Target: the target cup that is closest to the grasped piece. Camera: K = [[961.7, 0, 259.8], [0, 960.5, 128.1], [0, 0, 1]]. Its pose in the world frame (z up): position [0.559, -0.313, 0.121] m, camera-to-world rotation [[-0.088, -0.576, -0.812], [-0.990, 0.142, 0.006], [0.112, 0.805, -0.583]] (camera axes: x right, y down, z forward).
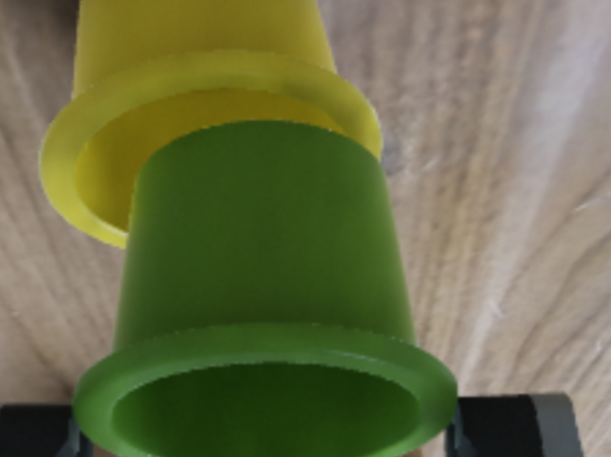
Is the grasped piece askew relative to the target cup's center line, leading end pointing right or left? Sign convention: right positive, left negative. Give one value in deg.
5

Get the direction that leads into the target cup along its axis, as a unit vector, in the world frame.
[0.00, 0.00, -1.00]

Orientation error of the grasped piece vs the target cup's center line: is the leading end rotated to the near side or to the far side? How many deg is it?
0°

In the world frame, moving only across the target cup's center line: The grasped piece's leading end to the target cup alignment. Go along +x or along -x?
-x

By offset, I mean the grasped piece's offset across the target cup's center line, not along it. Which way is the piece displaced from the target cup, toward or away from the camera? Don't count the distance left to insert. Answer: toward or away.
toward

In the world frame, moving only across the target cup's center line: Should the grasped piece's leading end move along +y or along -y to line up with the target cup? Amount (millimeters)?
+y, 7.1 mm

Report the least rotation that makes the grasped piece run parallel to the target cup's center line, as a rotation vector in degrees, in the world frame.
[5, -1, 0]

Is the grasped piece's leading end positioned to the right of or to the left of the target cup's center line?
right

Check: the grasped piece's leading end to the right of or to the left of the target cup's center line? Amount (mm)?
right, 7.0 mm
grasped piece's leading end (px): (261, 192)
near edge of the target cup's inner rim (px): (201, 91)
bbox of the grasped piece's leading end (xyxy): [134, 117, 387, 253]
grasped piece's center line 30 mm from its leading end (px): (265, 378)
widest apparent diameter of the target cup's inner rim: 277 px
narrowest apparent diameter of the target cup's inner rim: 151 px
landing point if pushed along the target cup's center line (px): (257, 162)
